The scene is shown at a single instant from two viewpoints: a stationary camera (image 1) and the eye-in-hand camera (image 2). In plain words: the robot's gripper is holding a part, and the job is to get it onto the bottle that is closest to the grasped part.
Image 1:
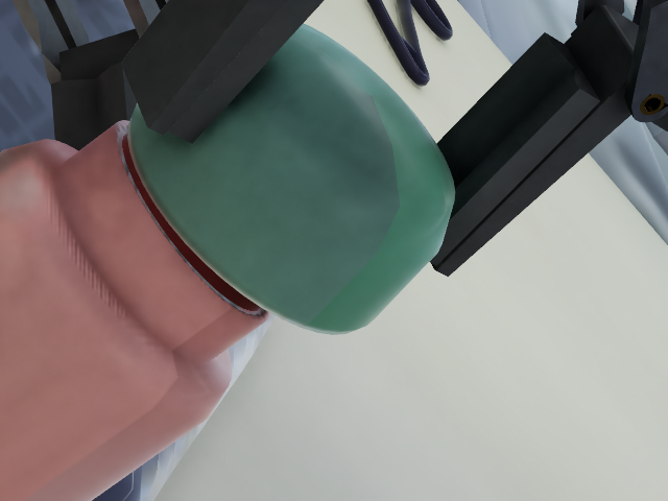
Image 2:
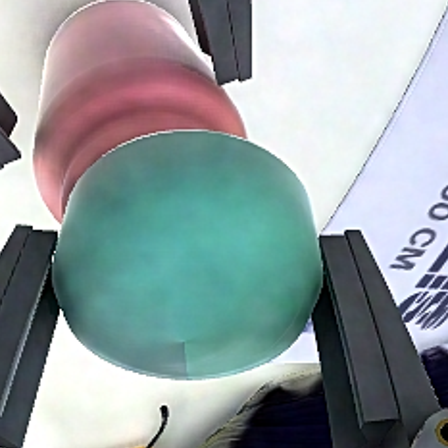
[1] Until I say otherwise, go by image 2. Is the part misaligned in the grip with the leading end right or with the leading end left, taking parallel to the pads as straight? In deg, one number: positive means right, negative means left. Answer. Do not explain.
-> 0
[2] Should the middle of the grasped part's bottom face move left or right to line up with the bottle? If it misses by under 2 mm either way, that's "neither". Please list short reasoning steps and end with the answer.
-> Leading end at [188, 228], bottle at [153, 210]
Gap along the axis ≈ 9.7 mm
Pushed straight on, it lands at [182, 207]
Its miss has a component of 28.8 px right
Scale that way ≈ 3.18 px/mm
Offset = 28.8 / 3.18 = 9.1 mm
Answer: left
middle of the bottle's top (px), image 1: [194, 220]
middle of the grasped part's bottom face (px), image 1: [251, 216]
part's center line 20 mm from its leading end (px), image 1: [309, 158]
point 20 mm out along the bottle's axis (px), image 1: [264, 169]
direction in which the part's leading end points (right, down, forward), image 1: [-0.66, 0.64, 0.39]
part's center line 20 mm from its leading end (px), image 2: [186, 278]
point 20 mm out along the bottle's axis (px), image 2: [163, 255]
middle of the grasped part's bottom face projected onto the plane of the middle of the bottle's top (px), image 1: [217, 240]
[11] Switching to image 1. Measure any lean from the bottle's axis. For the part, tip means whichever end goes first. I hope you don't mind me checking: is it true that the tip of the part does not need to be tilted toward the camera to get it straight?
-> No
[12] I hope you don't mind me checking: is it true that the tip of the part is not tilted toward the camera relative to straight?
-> Yes
